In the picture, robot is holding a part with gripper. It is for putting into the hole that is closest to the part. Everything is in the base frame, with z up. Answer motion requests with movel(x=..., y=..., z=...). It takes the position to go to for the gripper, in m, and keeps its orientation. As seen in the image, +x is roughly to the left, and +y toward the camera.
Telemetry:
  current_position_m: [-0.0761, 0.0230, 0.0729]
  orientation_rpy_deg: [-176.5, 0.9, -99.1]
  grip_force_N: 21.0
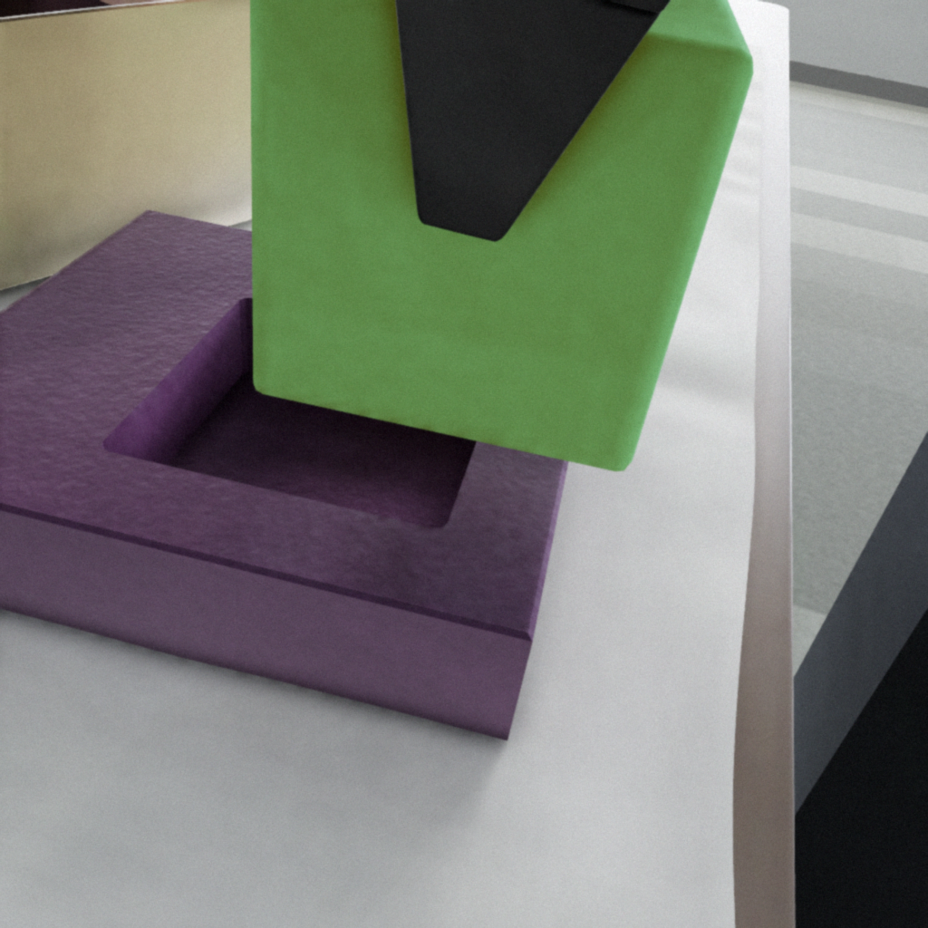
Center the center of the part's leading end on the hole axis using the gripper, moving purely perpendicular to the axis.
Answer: movel(x=-0.0503, y=0.0189, z=0.0729)

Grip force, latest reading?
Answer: 21.0 N
